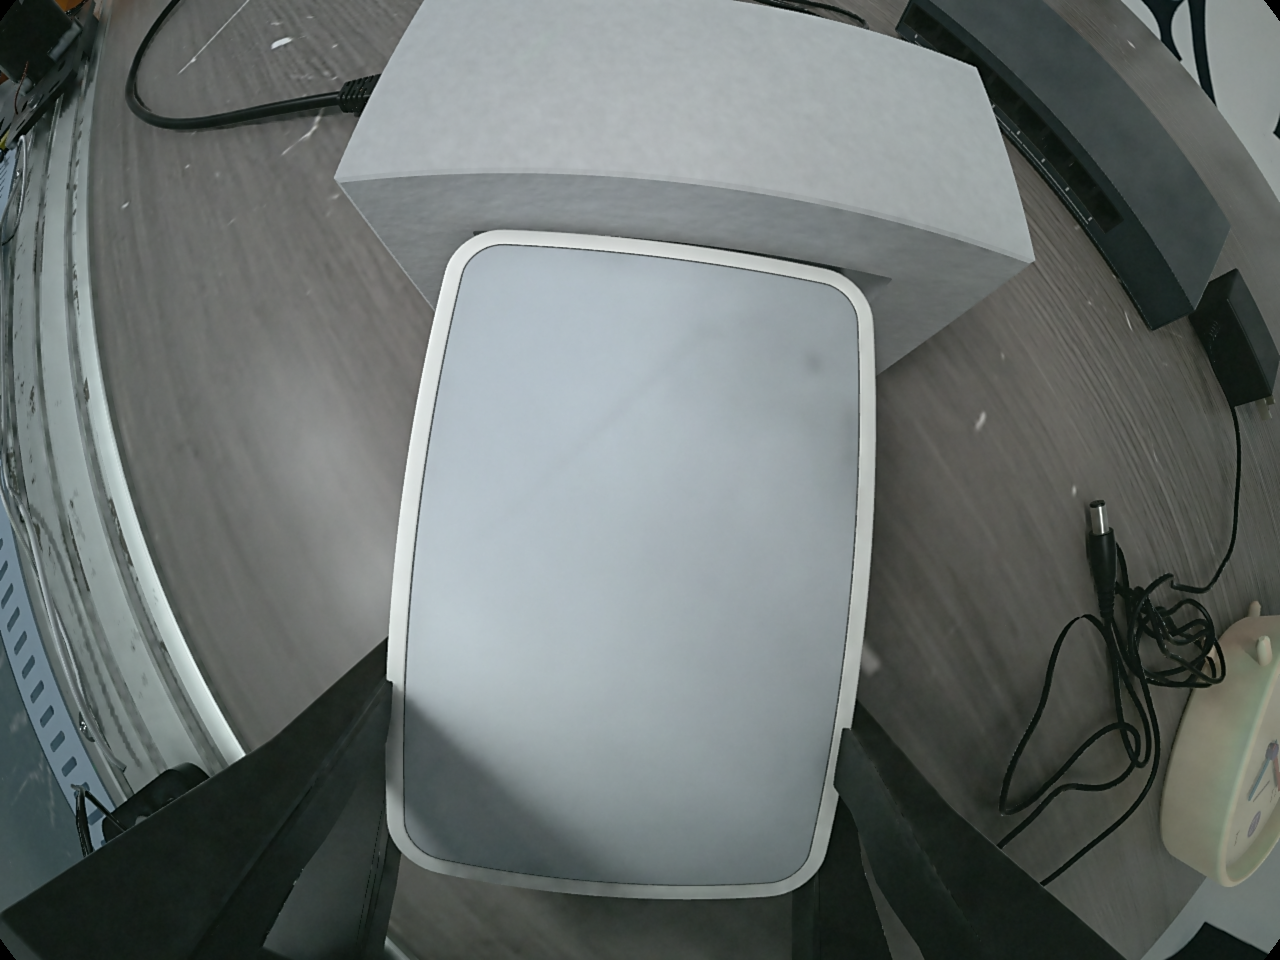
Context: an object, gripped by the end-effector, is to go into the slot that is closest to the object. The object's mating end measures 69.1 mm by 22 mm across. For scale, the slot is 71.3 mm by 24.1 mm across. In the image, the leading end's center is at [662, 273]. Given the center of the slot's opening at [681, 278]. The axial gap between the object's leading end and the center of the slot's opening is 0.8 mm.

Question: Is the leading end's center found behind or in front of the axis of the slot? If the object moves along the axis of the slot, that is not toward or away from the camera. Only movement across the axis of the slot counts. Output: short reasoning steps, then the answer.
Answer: Leading end at [662, 273], slot at [681, 278]
Gap along the axis ≈ 0.8 mm
Pushed straight in, it lands at [662, 269]
Its miss has a component of 7.1 px toward the viewer
Scale that way ≈ 2.68 px/mm
Offset = 7.1 / 2.68 = 2.6 mm
=> In front
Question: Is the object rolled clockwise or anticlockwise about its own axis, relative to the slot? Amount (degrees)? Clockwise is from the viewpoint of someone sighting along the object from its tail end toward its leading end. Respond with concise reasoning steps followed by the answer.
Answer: Across its leading end, its midline runs from [489, 259] to [829, 300]
Matched to the slot, that would run from [490, 261] to [831, 298]
So it's rolled about 2° clockwise
=> Clockwise, 2°
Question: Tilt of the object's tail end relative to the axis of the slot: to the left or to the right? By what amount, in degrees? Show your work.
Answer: Leading end at [662, 273]
50 mm back along its center line: [634, 565]
If it were straight, that would be at [635, 565]
The difference has a component of 1.6 px to the left
At about 6.44 px/mm, that's 1.6 / 6.44 = 0.2 mm
Its tail end leans asin(0.2 / 50) = 0° that way
=> 0°
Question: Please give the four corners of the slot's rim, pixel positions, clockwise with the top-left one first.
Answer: [471, 230], [893, 278], [843, 329], [501, 293]
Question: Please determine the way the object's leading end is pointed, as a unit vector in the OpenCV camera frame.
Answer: [0.10, -0.99, 0.13]
